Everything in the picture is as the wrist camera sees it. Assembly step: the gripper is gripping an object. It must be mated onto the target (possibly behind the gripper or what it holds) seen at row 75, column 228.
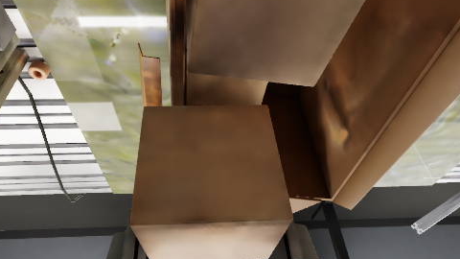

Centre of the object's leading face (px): (206, 141)
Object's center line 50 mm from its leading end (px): (210, 231)
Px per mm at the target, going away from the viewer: 1.2
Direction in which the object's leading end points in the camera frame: [-0.06, -0.82, 0.57]
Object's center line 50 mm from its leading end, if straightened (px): (209, 231)
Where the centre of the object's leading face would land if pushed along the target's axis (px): (204, 71)
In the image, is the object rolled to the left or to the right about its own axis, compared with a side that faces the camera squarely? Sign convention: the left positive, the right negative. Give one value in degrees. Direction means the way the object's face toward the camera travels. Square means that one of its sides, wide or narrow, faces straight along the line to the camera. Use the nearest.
-2
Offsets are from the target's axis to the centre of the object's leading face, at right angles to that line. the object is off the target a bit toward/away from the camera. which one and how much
toward, 5.3 mm
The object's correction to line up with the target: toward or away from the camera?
Away
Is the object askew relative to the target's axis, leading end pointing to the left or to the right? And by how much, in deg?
Left, 1 deg
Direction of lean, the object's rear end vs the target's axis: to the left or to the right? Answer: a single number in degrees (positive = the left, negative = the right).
-1
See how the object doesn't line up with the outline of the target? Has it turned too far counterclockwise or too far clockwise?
counterclockwise
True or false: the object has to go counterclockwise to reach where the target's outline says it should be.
False.
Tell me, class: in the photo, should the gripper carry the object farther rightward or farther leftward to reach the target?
It should carry it farther rightward.
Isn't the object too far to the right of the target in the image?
No
